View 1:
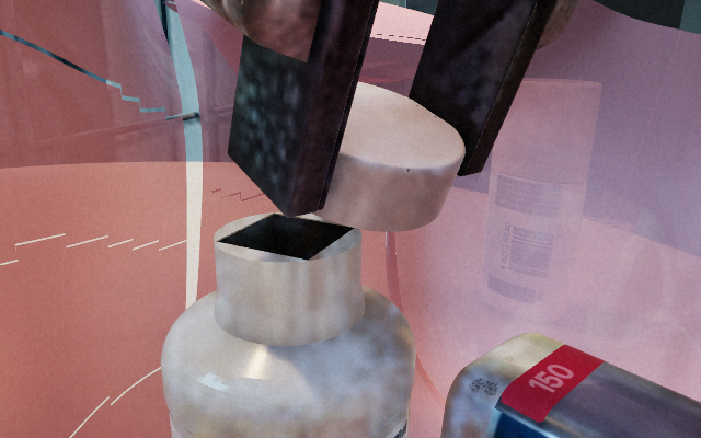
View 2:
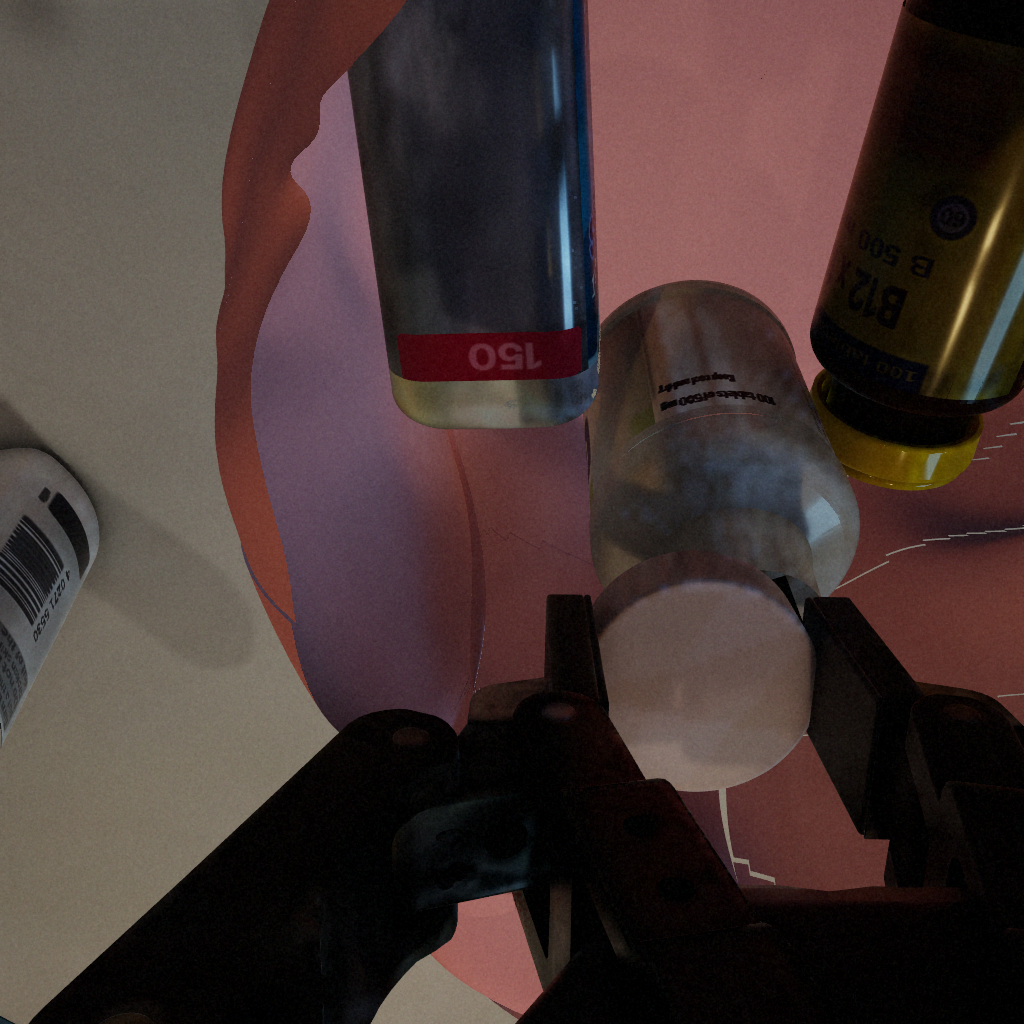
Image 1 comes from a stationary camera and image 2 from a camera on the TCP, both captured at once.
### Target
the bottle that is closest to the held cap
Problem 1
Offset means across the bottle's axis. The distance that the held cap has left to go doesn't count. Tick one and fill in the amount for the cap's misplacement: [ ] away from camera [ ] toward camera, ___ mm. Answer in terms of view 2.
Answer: Toward camera, 8.9 mm
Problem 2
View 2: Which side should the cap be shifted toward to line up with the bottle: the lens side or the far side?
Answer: the far side
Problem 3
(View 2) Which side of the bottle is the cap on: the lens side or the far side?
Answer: the lens side
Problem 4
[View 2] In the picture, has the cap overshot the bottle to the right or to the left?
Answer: It has overshot to the left.
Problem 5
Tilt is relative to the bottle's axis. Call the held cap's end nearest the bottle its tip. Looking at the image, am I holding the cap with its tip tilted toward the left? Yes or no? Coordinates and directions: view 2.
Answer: Yes
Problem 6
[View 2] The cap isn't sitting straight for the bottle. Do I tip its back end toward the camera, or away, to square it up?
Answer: Away
